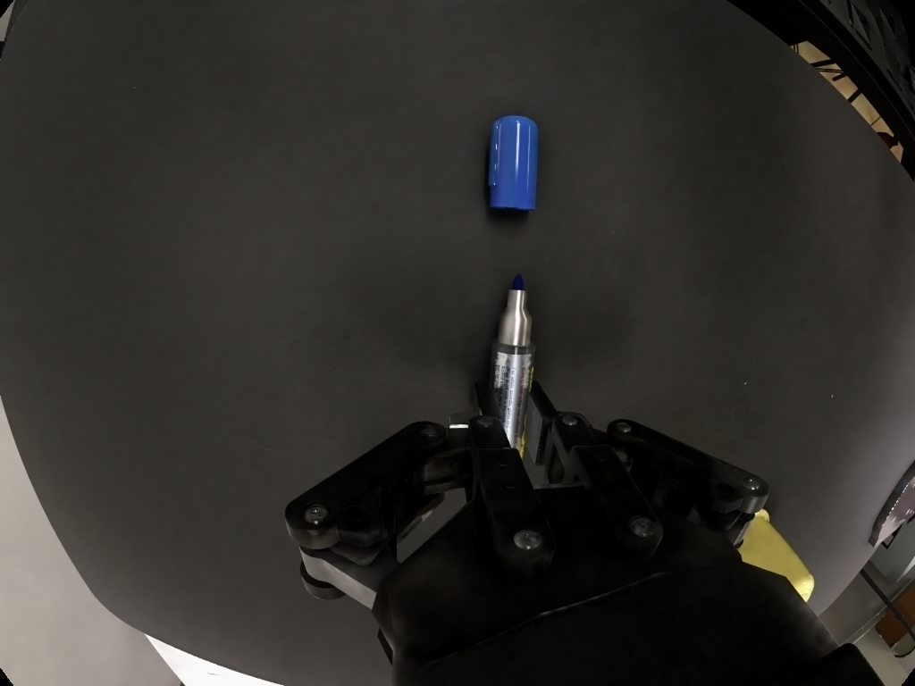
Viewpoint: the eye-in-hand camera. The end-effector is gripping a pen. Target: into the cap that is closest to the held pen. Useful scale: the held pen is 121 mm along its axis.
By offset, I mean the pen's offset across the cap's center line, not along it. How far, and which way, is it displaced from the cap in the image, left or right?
4 mm right
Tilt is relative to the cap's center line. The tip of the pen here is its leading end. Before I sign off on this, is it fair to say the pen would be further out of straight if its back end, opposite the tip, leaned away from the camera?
No
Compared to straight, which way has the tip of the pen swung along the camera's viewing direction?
Away from the camera
